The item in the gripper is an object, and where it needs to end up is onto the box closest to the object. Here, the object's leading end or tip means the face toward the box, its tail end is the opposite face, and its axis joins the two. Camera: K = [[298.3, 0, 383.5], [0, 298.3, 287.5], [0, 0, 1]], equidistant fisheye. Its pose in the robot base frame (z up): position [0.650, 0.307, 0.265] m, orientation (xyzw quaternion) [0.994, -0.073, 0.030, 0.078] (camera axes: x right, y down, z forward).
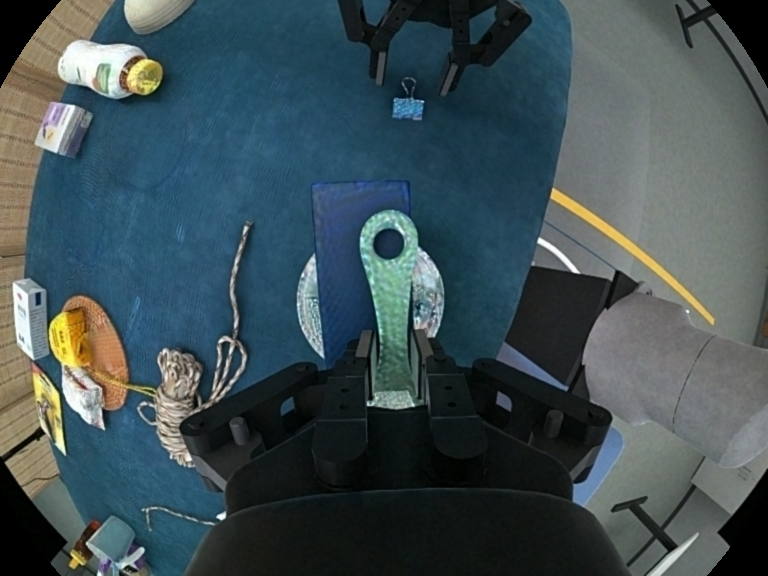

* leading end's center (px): (393, 361)
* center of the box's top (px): (367, 323)
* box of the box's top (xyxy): [309, 177, 416, 441]
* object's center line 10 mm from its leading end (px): (394, 367)
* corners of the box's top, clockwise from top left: (309, 182), (409, 177), (416, 435), (333, 441)
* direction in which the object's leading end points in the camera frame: [-0.04, -0.13, 0.99]
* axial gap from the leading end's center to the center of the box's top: 4.1 mm
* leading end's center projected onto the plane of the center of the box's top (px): (392, 358)
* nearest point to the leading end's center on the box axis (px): (367, 325)
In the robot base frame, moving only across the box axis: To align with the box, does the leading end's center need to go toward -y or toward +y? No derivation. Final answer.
+y
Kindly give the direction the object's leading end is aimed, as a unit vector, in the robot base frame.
[0.02, -0.03, -1.00]
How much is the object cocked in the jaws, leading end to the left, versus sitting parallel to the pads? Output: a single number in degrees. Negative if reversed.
3
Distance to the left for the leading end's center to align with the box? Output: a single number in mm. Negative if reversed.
10.5
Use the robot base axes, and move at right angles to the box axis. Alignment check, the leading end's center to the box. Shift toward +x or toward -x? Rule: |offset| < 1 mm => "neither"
-x
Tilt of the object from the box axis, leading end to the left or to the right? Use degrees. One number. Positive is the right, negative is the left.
1
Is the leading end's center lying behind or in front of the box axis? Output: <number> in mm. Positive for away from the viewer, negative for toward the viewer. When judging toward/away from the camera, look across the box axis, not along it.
22.6
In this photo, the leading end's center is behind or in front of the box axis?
behind
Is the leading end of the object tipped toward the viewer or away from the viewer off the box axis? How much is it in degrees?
away, 1°
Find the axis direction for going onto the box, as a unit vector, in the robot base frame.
[0.00, 0.00, -1.00]
